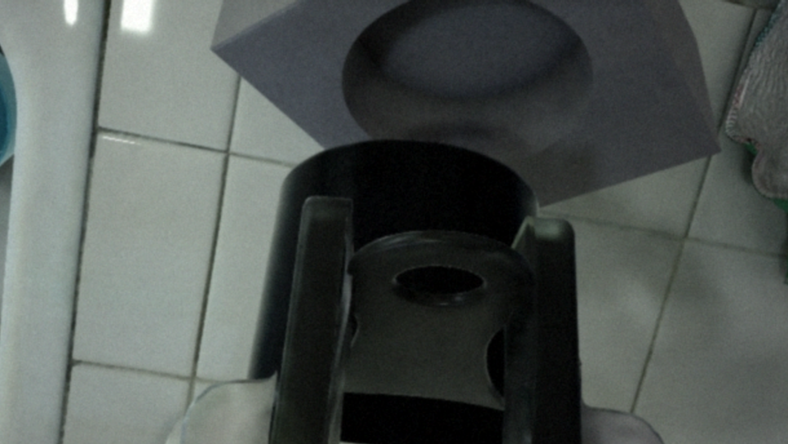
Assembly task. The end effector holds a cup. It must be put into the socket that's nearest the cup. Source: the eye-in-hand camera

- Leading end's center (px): (408, 200)
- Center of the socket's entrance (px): (465, 91)
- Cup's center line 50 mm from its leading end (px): (396, 379)
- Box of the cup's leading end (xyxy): [283, 134, 535, 249]
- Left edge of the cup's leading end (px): (284, 195)
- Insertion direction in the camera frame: [0.06, -0.84, 0.54]
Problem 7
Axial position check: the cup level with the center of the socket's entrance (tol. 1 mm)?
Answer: No
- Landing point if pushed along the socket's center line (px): (415, 98)
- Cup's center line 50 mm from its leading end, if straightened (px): (397, 370)
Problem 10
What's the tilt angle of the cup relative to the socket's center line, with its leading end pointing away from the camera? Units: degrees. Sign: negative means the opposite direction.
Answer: -9
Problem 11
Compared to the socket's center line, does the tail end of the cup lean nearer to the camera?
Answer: No
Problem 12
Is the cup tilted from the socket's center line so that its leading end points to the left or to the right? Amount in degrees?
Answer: 0 degrees
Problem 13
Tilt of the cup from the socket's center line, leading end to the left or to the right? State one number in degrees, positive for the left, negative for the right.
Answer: 0
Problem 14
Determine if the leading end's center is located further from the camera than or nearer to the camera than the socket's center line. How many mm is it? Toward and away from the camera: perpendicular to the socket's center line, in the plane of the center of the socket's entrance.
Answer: Further, 3.6 mm
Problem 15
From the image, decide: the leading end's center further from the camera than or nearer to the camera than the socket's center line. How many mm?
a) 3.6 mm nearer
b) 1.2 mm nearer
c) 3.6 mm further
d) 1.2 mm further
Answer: c
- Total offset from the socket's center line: 15.4 mm
